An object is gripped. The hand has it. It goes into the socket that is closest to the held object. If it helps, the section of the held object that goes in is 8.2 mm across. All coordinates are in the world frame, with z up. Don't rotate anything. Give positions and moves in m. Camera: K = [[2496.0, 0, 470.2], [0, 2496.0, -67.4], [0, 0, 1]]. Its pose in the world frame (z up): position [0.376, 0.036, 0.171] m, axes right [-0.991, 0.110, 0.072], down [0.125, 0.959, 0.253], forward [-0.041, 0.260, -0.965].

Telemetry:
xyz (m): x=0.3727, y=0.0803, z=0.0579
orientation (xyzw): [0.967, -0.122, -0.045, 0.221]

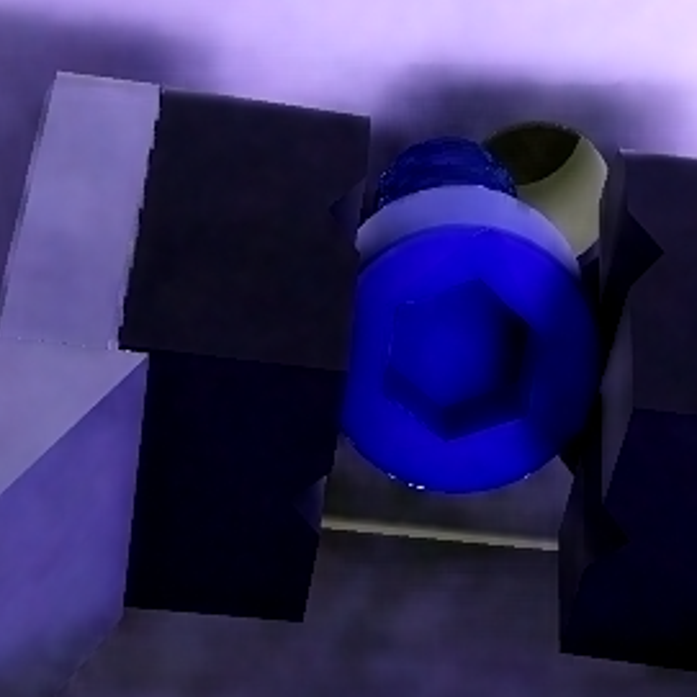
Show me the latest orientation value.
[0.967, -0.122, -0.045, 0.221]
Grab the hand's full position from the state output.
x=0.3727, y=0.0803, z=0.0579
